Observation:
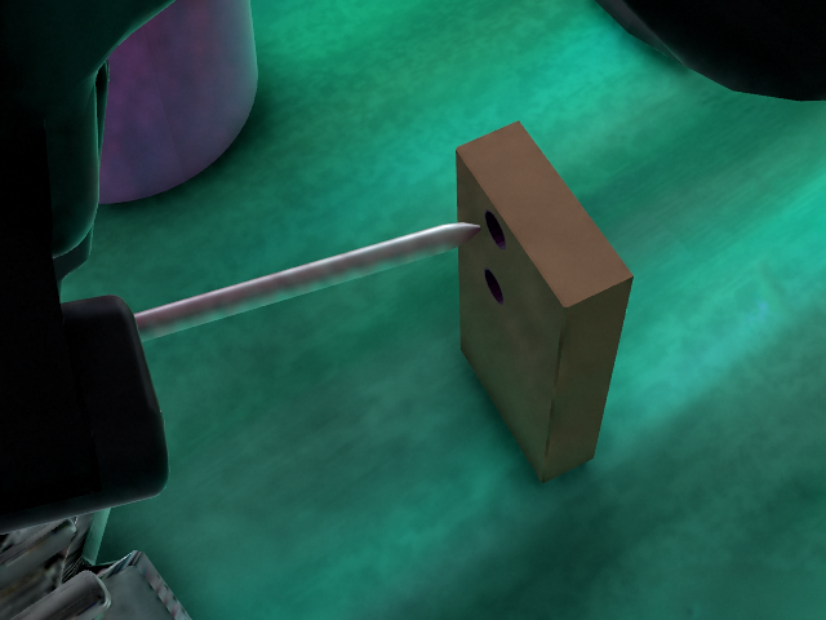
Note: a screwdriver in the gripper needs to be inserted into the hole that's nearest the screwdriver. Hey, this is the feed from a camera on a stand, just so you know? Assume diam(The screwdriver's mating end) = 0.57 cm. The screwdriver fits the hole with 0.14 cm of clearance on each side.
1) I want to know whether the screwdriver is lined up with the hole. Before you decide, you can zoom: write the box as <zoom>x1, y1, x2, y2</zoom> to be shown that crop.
<zoom>370, 160, 550, 340</zoom>
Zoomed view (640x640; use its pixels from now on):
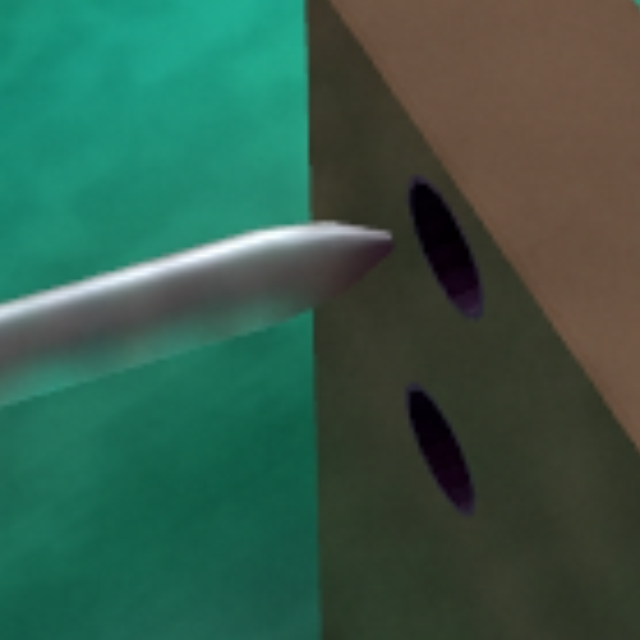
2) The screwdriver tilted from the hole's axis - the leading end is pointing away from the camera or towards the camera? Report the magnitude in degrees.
Away, 4 deg
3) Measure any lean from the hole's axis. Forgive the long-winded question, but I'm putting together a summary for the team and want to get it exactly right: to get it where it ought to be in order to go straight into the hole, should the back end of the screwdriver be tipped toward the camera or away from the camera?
Away
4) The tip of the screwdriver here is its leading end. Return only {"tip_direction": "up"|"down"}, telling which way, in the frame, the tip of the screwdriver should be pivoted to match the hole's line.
{"tip_direction": "up"}
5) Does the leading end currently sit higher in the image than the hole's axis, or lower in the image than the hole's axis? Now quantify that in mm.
Higher, 1.7 mm
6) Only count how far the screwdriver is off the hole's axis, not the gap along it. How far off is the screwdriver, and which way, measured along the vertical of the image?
1.7 mm toward the top
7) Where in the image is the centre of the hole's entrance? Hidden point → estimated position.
(445, 248)
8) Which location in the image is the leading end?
(389, 241)
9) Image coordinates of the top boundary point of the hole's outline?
(415, 181)
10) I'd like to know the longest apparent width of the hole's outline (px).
144 px
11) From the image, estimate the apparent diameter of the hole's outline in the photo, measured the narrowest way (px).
42 px
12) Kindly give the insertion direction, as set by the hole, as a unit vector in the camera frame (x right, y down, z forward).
[0.89, -0.41, 0.20]
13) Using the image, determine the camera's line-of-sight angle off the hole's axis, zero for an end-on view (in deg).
73 deg
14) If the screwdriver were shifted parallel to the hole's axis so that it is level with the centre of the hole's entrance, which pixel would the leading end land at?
(429, 223)
